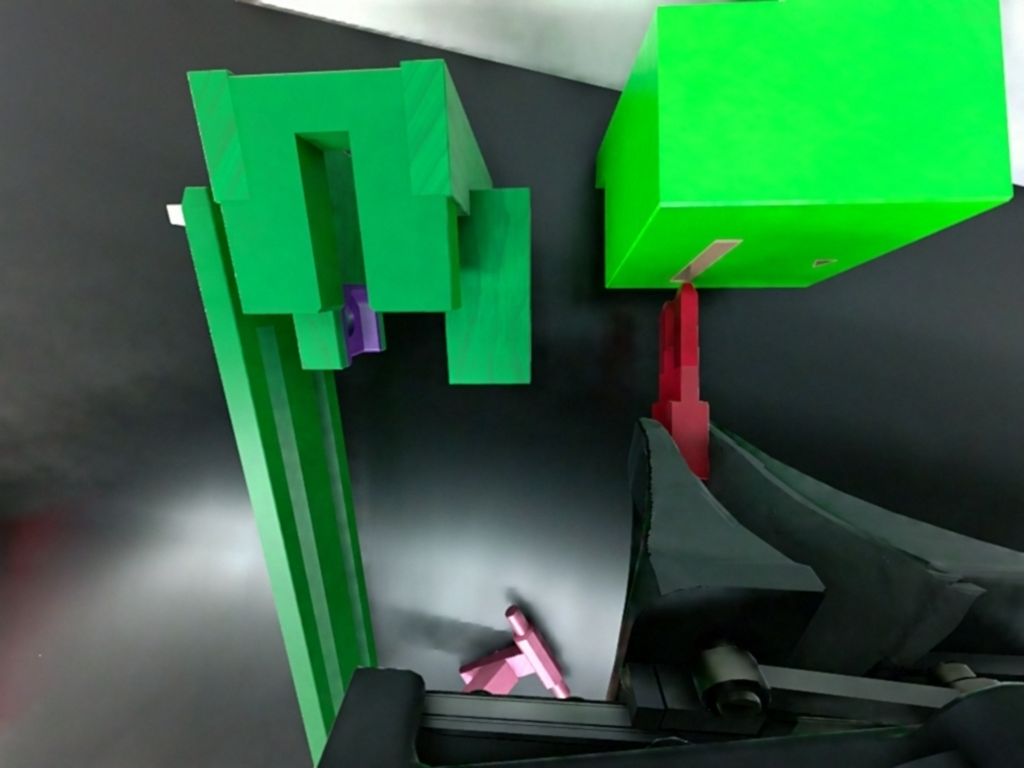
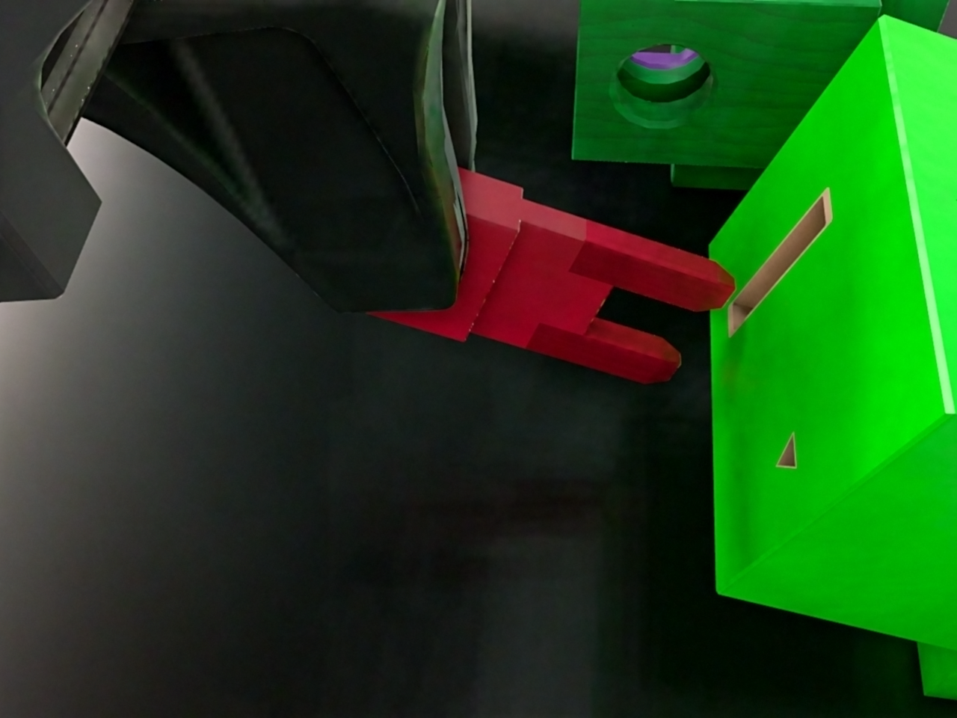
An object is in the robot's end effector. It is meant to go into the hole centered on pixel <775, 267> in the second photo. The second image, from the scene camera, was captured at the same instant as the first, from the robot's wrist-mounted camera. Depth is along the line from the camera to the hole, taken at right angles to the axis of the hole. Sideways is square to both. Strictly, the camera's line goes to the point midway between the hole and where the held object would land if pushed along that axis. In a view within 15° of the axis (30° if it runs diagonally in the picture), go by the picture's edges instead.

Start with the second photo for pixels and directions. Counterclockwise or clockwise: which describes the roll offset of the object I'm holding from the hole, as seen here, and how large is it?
Counterclockwise, 7°.
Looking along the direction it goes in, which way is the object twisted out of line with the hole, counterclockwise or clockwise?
It's twisted 7° counterclockwise out of line.
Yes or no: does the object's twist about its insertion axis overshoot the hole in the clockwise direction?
No
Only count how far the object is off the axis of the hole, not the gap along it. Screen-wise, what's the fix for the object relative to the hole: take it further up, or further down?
Take it further up on the screen.
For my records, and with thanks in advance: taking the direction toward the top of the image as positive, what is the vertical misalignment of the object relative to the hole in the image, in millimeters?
-12.9 mm
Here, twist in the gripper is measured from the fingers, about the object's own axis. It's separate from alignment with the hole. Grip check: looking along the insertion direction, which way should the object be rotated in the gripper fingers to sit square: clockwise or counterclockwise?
Clockwise
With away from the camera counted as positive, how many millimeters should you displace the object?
-13.2 mm
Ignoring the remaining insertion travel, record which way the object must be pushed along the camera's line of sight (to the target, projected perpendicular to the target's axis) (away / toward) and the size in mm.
Toward, 13.2 mm
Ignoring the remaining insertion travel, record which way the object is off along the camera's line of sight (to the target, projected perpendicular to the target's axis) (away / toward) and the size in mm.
Away, 13.2 mm
